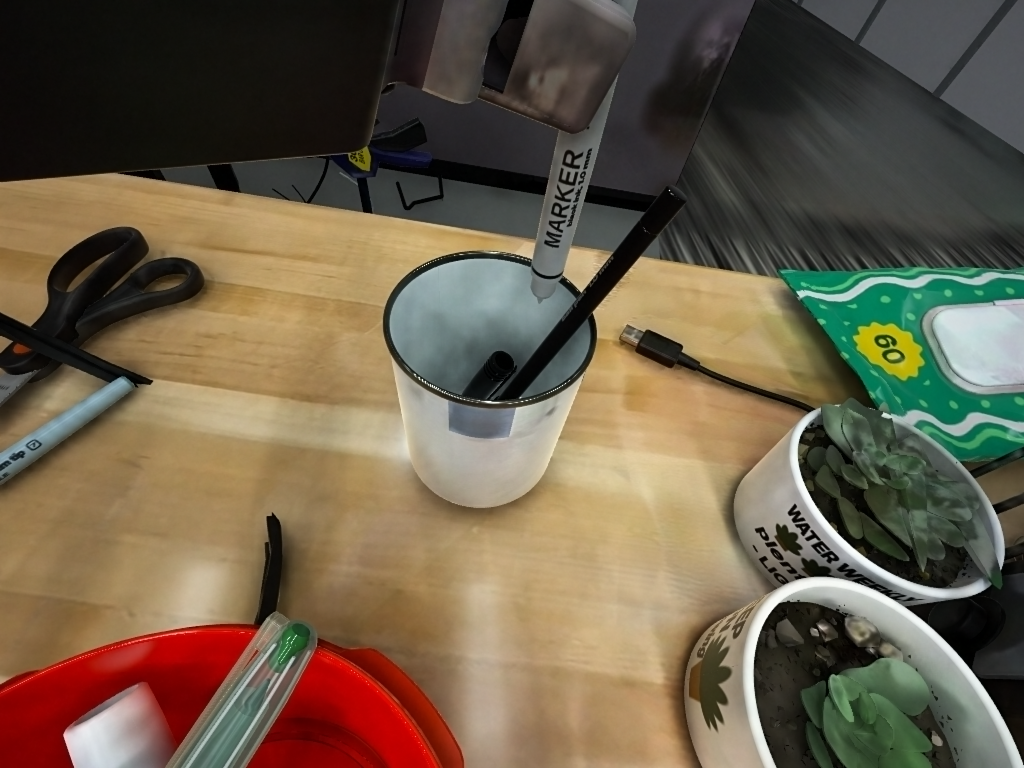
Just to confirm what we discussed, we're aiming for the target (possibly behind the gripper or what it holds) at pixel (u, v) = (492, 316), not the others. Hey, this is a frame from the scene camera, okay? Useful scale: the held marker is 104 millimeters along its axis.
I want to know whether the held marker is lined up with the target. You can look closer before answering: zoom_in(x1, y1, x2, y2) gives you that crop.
zoom_in(320, 100, 760, 540)
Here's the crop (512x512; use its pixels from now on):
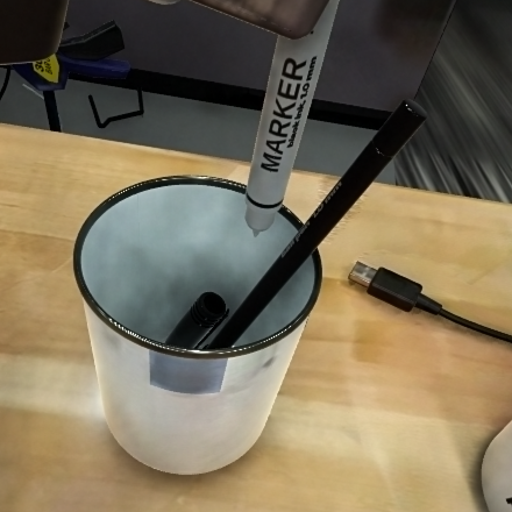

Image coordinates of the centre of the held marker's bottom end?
(255, 236)

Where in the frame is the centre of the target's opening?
(201, 251)

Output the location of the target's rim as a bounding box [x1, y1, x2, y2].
[82, 178, 316, 348]

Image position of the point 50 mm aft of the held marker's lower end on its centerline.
(291, 85)

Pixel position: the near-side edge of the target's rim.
(182, 347)

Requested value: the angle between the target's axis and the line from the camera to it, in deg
45.2°

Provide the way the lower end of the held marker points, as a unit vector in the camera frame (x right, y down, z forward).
[-0.11, 0.51, 0.85]

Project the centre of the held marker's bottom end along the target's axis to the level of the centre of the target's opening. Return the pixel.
(253, 242)

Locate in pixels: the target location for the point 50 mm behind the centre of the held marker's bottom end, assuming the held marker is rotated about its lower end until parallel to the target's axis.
(288, 73)

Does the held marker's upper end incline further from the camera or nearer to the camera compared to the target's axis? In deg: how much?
Nearer, 5.4°

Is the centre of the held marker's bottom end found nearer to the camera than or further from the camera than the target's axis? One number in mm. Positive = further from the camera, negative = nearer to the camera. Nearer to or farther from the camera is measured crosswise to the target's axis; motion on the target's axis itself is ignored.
7.3

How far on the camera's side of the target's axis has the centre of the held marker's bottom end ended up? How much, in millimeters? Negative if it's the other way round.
-7.3
